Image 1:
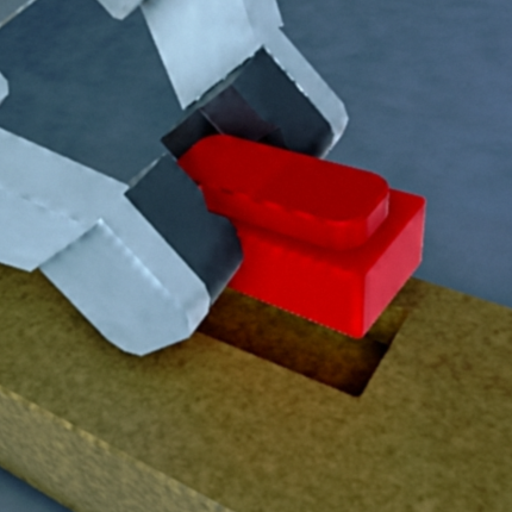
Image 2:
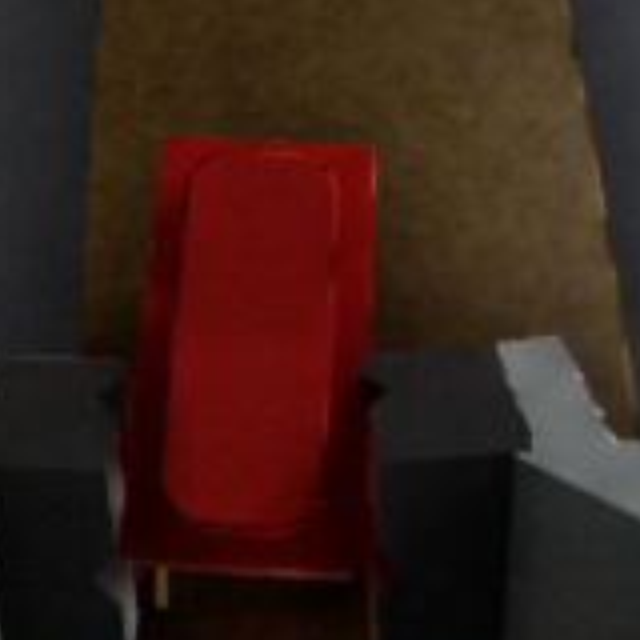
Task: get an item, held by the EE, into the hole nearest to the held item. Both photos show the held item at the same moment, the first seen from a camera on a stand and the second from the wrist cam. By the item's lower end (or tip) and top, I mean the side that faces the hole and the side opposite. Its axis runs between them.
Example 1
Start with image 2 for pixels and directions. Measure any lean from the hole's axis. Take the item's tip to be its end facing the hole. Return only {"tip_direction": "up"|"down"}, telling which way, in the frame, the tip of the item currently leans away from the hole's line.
{"tip_direction": "up"}
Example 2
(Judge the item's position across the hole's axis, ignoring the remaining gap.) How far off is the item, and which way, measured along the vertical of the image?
0.9 mm toward the top
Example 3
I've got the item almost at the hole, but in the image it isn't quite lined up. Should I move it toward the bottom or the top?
bottom
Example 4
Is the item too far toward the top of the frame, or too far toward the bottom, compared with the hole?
Too far toward the top
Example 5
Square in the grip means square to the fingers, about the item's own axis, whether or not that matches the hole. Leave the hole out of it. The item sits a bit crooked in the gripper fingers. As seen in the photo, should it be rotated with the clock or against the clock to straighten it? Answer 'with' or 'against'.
against
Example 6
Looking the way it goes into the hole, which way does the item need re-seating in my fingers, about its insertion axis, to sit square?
Counterclockwise
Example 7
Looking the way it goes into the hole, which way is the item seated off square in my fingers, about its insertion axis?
Clockwise
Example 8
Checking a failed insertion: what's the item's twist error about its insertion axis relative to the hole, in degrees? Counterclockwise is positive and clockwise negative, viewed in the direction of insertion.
-5°
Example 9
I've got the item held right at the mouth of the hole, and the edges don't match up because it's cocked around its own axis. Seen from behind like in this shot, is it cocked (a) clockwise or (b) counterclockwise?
a
